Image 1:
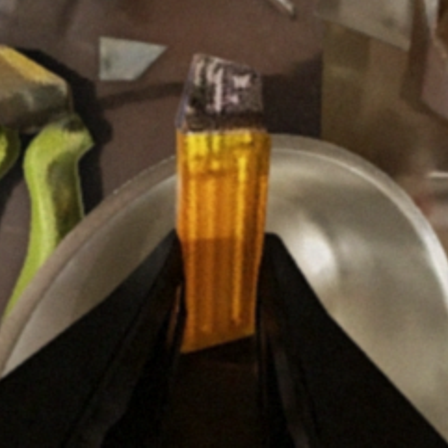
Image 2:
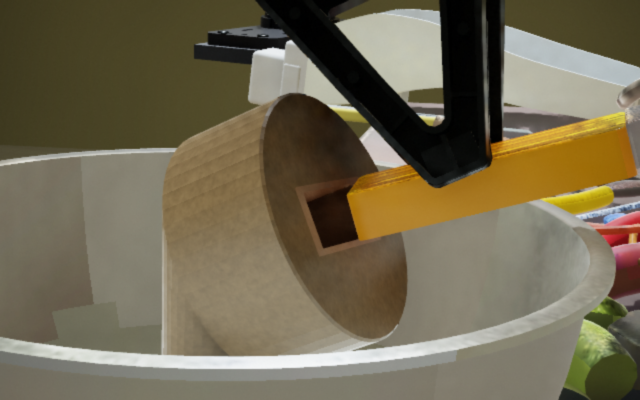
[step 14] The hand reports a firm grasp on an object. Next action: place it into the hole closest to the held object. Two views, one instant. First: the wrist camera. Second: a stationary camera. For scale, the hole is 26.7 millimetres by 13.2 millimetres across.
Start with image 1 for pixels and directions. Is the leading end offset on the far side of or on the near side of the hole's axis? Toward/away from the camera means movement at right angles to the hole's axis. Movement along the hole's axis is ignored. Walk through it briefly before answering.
Image 1: leading end at (212, 330), hole at (220, 338)
Image 2: leading end at (356, 207), hole at (339, 214)
Let g be the gap along the axis, d the offset away from image 1's camera, and s the offset to the right in image 1
s ≈ -3.0 mm
In image 1 it looks 0.6 mm out along the axis: 0.64 g + 0.77 d + 0.01 s = 0.6
In image 2 it looks 4.1 mm out along the axis: 0.89 g - 0.21 d - 0.4 s = 4.1
Solving: g = 2.9 mm, d = -1.6 mm
Final answer: Near side
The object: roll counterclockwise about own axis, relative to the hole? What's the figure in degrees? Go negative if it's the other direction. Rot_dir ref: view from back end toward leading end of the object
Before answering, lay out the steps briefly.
Across its leading end, its midline runs from (175, 338) to (247, 323)
Matched to the hole, that would run from (175, 331) to (248, 329)
So it's rolled about 11° counterclockwise
Final answer: +11
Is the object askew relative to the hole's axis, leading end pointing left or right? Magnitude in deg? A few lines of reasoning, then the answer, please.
Leading end at (212, 330)
50 mm back along its center line: (226, 174)
If it were straight, that would be at (268, 191)
The difference has a component of 46.4 px left
At about 3.74 px/mm, that's 46.4 / 3.74 = 12.4 mm
Its back end leans asin(12.4 / 50) = 14° that way, so its leading end points right
Final answer: 14° right
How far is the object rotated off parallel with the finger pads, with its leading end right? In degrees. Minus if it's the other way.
-3
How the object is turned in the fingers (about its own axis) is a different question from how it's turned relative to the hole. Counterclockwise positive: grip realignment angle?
-19°
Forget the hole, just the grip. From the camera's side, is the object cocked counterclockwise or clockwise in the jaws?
counterclockwise
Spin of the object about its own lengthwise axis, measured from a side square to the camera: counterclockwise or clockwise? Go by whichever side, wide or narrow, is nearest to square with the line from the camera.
Counterclockwise
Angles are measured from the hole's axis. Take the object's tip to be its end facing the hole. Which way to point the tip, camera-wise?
Away from the camera.
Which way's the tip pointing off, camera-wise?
Toward the camera.
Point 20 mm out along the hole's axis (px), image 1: (240, 288)
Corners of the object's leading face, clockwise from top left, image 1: (173, 322), (241, 309), (253, 338), (177, 355)
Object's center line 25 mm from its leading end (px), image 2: (461, 183)
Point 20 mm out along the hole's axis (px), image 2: (414, 184)
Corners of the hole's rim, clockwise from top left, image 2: (303, 192), (355, 182), (374, 234), (323, 248)
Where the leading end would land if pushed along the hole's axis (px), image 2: (346, 212)
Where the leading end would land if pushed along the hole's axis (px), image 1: (209, 337)
